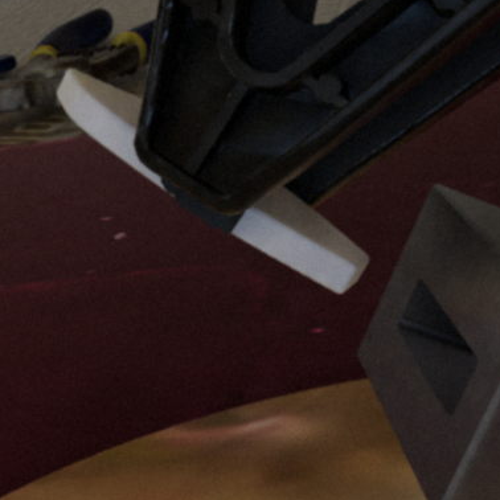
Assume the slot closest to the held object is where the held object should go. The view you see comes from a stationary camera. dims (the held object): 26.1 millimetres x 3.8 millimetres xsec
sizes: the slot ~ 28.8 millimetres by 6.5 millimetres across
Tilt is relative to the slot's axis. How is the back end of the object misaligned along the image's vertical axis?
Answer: Tilted up
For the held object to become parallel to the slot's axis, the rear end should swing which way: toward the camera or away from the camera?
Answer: toward
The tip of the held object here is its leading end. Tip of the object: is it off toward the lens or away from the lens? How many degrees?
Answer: Toward the lens, 24°
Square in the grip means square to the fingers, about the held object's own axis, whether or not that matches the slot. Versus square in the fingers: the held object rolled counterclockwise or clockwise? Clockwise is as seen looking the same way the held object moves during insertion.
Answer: clockwise
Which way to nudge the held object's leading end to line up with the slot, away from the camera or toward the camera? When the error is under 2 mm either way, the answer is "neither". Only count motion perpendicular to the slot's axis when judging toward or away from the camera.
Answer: toward
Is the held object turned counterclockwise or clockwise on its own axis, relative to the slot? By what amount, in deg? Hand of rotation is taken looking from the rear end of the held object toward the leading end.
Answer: counterclockwise, 1 degree
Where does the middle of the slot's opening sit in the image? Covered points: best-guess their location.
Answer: (433, 343)
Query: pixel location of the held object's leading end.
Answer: (360, 279)
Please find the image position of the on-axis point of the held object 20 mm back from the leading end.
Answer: (215, 181)
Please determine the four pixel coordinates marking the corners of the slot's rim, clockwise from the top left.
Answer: (419, 276), (479, 360), (450, 421), (395, 328)
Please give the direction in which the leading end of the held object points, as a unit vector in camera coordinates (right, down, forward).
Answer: [0.79, 0.58, -0.18]
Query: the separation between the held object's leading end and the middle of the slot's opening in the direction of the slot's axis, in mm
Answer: 7 mm
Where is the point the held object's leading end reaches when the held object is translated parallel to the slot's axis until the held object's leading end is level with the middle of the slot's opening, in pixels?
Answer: (418, 300)
